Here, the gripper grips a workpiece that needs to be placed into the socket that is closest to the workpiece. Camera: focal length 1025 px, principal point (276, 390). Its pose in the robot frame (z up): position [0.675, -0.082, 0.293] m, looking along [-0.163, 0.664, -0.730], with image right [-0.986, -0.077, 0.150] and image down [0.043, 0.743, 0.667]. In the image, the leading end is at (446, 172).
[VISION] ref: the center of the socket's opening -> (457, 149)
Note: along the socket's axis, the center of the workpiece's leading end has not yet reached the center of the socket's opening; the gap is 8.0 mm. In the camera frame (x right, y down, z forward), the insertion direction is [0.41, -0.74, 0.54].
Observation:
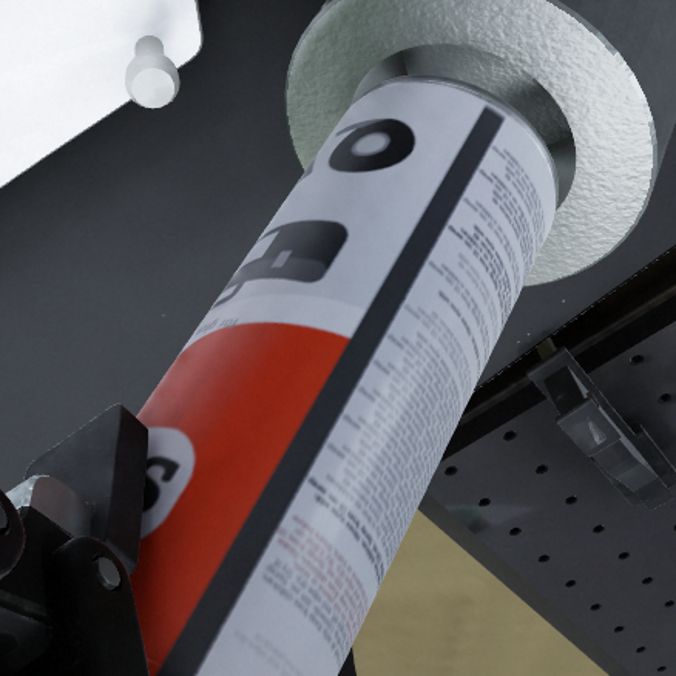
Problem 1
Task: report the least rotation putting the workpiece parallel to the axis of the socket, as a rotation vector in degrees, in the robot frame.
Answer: [2, -3, 0]
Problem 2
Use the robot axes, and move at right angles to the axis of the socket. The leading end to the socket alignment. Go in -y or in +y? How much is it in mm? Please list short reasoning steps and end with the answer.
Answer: Move right ≈ -0.1 mm, along [-0.85, 0.24, 0.47]
Move away from the camera ≈ -0.3 mm, along [0.09, 0.95, -0.31]
y: -0.1 × 0.24 + -0.3 × 0.95 = -0.3 mm
Answer: -y, 0.3 mm
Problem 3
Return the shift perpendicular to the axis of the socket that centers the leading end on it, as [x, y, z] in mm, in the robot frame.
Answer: [0.1, -0.3, 0.0]
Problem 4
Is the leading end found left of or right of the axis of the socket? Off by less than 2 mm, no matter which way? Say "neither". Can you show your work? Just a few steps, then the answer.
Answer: Leading end at (446, 172), socket at (457, 149)
Gap along the axis ≈ 8.0 mm
Pushed straight in, it lands at (457, 150)
Its miss has a component of 0.6 px right
Scale that way ≈ 4.35 px/mm
Offset = 0.6 / 4.35 = 0.1 mm
Answer: neither
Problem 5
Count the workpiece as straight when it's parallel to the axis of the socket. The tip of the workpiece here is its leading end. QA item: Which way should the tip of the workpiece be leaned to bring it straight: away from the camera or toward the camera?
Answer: The tip should be leaned 2° away from the camera.
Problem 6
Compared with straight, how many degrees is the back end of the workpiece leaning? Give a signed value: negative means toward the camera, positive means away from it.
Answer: +2°
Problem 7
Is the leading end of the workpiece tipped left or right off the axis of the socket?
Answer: right
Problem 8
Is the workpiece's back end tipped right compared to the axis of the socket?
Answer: no
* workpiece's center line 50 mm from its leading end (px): (355, 328)
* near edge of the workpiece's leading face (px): (489, 89)
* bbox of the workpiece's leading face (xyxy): [342, 72, 559, 257]
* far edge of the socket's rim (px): (419, 223)
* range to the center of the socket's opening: 24.6 cm
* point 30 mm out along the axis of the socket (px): (413, 234)
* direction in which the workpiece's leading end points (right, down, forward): [0.45, -0.74, 0.50]
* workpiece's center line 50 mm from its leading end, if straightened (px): (366, 327)
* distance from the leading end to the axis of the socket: 0.4 mm
